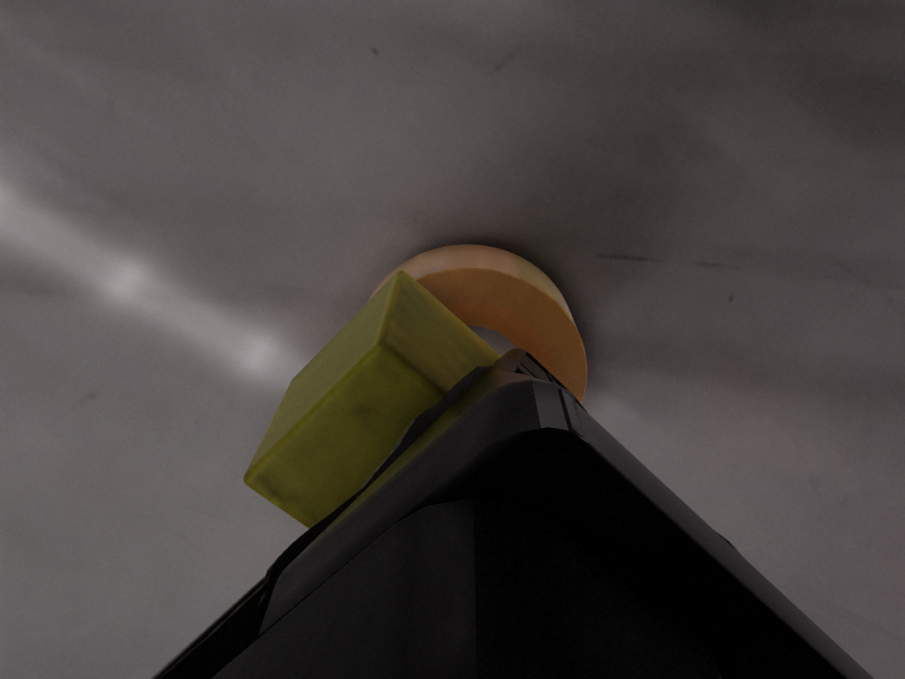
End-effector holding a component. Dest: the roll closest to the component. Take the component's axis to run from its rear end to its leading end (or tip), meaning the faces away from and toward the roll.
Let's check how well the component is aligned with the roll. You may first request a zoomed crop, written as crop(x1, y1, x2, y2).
crop(210, 130, 720, 640)
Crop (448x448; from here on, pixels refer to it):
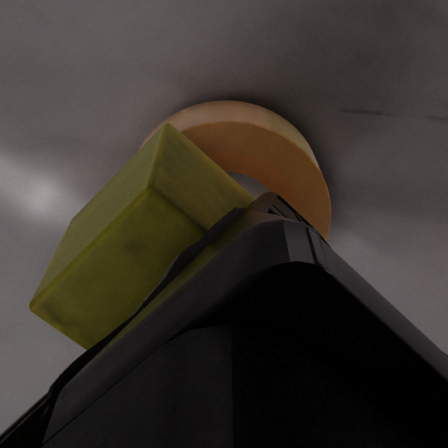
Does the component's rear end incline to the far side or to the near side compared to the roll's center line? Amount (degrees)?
1° to the near side
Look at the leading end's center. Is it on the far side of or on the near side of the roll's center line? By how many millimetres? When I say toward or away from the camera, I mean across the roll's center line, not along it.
2.8 mm to the near side
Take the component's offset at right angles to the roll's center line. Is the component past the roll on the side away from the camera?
No
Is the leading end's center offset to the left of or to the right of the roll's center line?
left
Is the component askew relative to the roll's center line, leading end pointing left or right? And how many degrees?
1° right
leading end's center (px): [223, 260]
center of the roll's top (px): [226, 220]
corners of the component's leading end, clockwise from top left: [167, 118], [368, 297], [268, 373], [69, 220]
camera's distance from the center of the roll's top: 13.8 cm
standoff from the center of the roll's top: 21.4 mm
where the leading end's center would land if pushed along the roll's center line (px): [222, 210]
